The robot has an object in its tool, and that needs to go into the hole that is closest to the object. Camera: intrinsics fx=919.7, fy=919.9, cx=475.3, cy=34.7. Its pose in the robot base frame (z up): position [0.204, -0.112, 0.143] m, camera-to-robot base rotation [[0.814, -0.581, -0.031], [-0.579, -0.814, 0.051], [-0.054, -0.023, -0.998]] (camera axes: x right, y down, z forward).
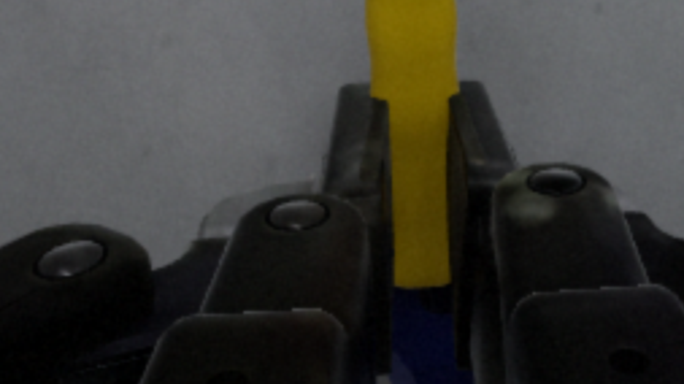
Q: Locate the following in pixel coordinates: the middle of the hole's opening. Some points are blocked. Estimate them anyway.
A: (469, 267)

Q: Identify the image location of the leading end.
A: (423, 273)

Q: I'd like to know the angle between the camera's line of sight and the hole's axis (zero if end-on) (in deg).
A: 48

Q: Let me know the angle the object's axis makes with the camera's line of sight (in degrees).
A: 58

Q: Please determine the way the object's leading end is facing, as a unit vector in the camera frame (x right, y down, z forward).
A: [0.03, 0.95, 0.30]

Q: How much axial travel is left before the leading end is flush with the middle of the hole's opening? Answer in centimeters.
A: 0.1 cm

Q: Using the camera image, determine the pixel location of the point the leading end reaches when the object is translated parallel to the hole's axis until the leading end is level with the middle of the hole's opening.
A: (426, 280)

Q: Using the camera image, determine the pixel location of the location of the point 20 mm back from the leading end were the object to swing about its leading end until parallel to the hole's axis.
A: (378, 165)

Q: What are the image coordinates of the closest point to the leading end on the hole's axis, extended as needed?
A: (467, 260)

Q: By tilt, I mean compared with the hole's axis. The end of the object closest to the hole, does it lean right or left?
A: It leans left.

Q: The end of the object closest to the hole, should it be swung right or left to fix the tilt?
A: It should be swung right.

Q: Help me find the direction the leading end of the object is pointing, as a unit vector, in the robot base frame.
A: [-0.54, -0.78, -0.32]

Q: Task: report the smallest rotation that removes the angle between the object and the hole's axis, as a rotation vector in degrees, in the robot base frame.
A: [8, -11, 13]

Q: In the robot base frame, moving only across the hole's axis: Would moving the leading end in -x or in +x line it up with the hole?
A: +x

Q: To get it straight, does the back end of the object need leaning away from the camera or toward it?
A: Toward the camera
